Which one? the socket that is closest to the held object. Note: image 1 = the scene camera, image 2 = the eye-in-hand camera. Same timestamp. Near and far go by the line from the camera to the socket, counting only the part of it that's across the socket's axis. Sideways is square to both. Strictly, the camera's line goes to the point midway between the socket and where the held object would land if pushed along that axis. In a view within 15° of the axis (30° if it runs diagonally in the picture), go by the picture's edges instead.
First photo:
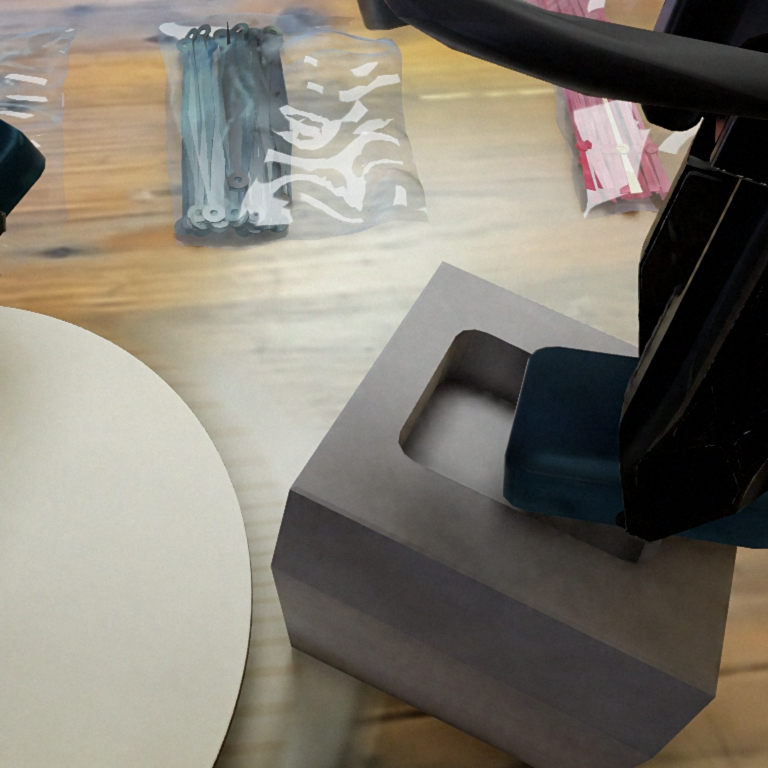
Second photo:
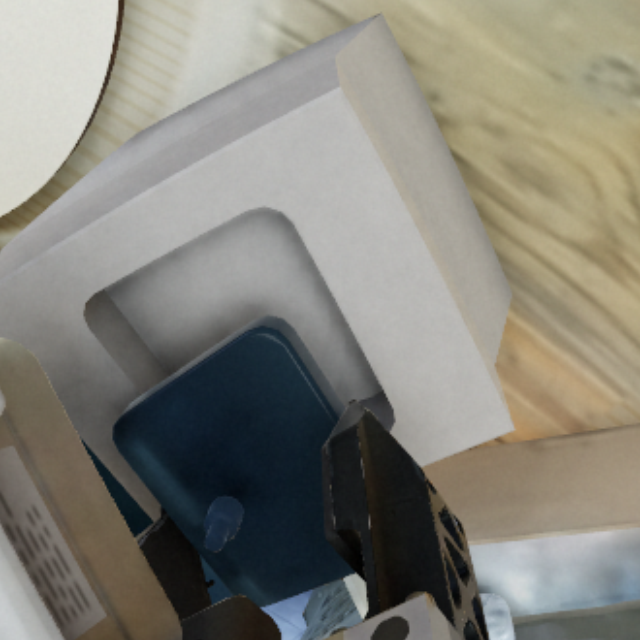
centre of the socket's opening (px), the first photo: (555, 438)
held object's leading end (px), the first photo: (651, 457)
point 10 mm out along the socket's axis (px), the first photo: (571, 409)
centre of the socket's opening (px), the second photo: (247, 366)
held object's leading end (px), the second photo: (270, 466)
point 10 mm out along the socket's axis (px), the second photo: (245, 391)
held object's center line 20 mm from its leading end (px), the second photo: (256, 506)
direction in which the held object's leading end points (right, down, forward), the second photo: [0.16, -0.44, 0.89]
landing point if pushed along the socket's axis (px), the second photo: (271, 436)
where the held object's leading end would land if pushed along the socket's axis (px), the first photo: (630, 489)

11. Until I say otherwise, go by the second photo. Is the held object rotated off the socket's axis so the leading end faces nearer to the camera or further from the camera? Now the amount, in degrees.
14.6 degrees further

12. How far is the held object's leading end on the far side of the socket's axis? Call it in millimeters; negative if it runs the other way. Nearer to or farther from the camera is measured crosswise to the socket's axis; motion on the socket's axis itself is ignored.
19

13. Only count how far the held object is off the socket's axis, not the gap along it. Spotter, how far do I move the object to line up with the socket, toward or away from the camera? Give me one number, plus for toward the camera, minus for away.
+19 mm

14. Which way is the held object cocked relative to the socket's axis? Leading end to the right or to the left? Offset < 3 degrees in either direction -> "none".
right

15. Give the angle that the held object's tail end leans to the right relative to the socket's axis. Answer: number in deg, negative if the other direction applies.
-7.2

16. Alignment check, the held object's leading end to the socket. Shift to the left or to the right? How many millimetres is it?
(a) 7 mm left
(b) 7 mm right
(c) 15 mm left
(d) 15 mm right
a

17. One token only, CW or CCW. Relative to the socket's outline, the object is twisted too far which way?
CCW

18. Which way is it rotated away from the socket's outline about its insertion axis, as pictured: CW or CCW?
CCW

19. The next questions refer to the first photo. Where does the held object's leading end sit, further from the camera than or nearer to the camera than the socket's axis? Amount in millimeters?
2 mm nearer
